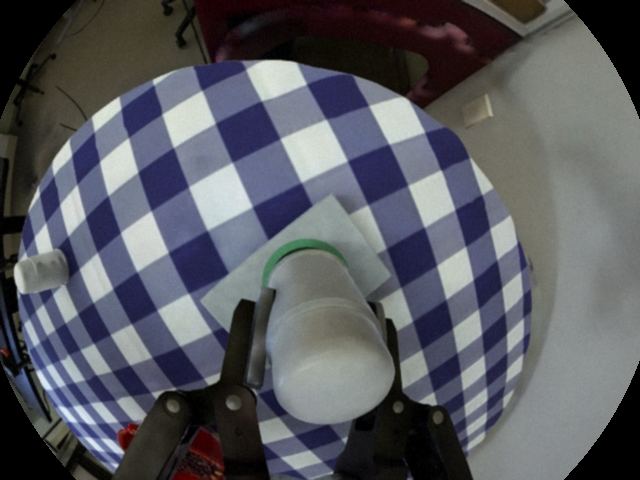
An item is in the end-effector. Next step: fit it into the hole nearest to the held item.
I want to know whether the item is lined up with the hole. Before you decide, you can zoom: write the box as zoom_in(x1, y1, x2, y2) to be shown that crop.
zoom_in(220, 180, 480, 440)
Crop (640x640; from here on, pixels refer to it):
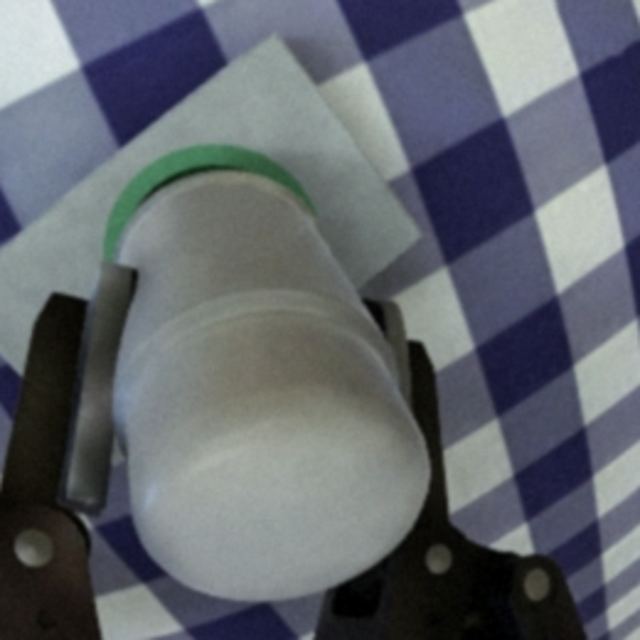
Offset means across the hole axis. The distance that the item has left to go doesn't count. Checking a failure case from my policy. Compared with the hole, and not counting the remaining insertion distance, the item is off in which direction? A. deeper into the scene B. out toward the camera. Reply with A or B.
B
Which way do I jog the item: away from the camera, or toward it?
away
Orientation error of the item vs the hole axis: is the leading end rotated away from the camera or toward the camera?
Toward
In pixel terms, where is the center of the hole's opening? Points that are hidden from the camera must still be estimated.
(214, 254)
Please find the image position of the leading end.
(222, 275)
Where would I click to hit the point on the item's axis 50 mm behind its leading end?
(263, 427)
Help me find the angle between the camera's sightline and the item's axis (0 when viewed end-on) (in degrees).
25°
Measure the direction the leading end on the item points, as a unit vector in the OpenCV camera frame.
[-0.14, -0.19, 0.97]
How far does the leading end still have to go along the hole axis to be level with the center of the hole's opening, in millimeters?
27.7 mm
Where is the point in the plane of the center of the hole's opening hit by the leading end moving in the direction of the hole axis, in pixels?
(212, 242)
